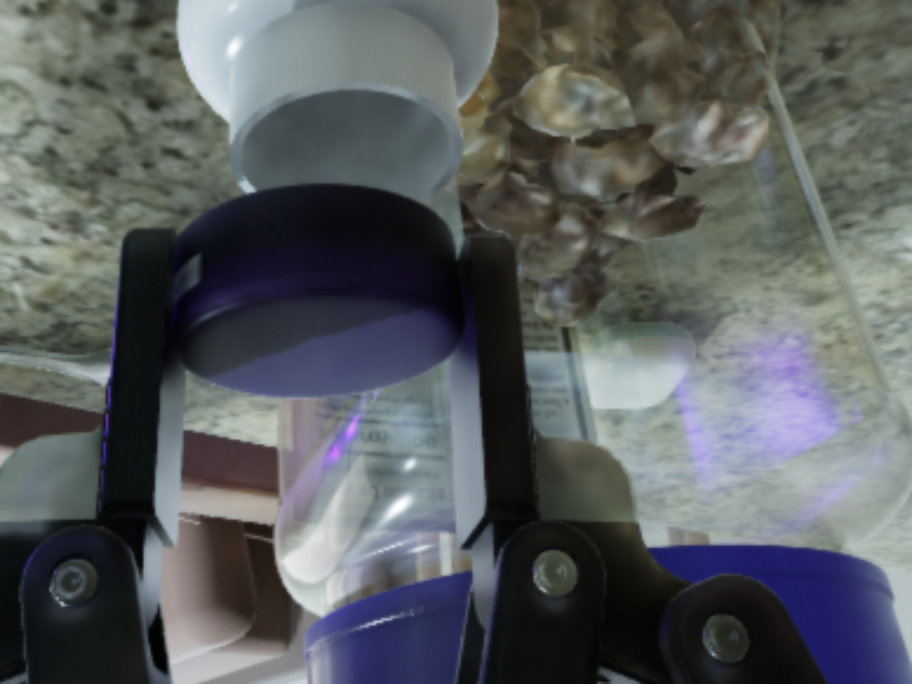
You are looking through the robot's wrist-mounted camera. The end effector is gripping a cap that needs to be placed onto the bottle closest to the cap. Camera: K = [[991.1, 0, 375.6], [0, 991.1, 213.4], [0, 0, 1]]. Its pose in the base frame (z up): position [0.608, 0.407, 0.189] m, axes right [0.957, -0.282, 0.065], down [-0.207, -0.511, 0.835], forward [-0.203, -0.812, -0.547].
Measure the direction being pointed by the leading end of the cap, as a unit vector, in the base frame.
[0.01, 0.06, -1.00]
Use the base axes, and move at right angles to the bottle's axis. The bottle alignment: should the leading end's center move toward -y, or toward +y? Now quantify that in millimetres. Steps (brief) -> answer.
Move to the right ≈ 5.3 mm, along [0.96, -0.29, 0.00]
Move further from the camera ≈ -5.2 mm, along [-0.29, -0.96, 0.00]
y: 5.3 × -0.29 + -5.2 × -0.96 = 3.5 mm
So: +y, 3.5 mm
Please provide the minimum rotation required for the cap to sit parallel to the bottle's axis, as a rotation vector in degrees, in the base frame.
[-3, 1, 0]
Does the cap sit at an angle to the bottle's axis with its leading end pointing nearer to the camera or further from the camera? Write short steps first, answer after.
Leading end at (314, 254)
10 mm back along its center line: (317, 319)
If it were straight, that would be at (317, 317)
The difference has a component of 2.0 px further from the camera
At about 3.37 px/mm, that's 2.0 / 3.37 = 0.6 mm
Its tail end leans asin(0.6 / 10) = 3° that way, so its leading end points nearer to the camera
So: Nearer
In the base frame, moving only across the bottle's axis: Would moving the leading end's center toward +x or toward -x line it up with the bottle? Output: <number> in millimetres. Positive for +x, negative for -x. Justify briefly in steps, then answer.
Move to the right ≈ 5.3 mm, along [0.96, -0.29, 0.00]
Move further from the camera ≈ -5.2 mm, along [-0.29, -0.96, 0.00]
x: 5.3 × 0.96 + -5.2 × -0.29 = 6.6 mm
So: 6.6
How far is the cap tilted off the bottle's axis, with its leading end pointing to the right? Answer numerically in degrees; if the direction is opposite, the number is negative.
0
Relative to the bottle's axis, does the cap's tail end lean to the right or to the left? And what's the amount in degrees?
0°
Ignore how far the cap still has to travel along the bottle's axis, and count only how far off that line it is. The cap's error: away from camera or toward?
Away from the camera.
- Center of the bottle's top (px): (347, 159)
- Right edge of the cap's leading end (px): (454, 246)
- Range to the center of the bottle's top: 14.5 cm
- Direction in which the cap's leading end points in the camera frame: [-0.07, -0.87, 0.50]
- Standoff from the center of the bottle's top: 12.7 mm
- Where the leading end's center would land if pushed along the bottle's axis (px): (312, 181)
